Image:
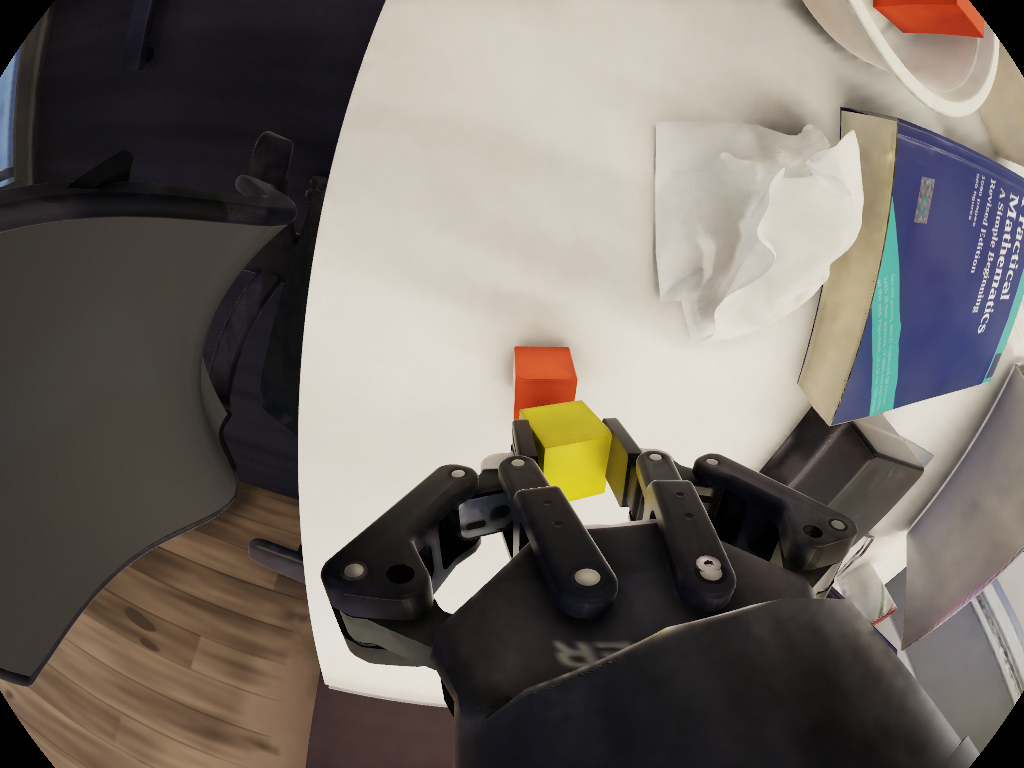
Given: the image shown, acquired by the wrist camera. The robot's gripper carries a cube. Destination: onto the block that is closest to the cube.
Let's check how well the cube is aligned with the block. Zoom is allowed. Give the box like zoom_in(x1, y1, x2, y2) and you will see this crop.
zoom_in(440, 380, 600, 540)
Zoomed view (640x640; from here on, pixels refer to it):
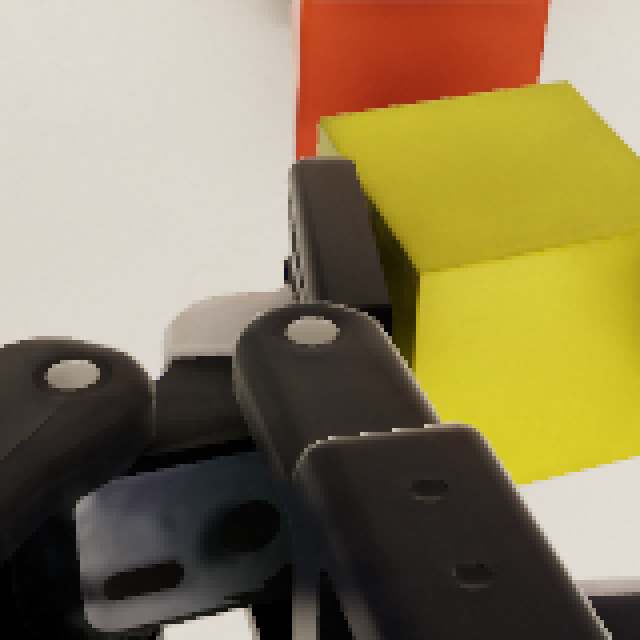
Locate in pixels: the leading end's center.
[439, 213]
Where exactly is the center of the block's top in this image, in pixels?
[420, 94]
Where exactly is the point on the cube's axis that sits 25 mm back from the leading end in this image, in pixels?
[530, 343]
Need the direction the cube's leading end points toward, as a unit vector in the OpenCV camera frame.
[-0.29, -0.43, 0.86]
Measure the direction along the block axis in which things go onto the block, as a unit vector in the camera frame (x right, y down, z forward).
[-0.03, -0.59, 0.81]
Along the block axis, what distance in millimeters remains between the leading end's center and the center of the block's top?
21.3 mm
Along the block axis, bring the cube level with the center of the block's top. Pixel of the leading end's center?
[421, 95]
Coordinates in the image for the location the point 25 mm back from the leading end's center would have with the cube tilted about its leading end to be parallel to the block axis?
[463, 380]
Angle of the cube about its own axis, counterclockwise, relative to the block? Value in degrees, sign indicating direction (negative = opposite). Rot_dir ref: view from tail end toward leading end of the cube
0
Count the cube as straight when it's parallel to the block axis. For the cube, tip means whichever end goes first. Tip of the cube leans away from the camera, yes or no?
Yes
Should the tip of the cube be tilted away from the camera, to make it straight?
No
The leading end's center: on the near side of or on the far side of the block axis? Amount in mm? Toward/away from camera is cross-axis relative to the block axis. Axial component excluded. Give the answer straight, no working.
far side, 0.1 mm
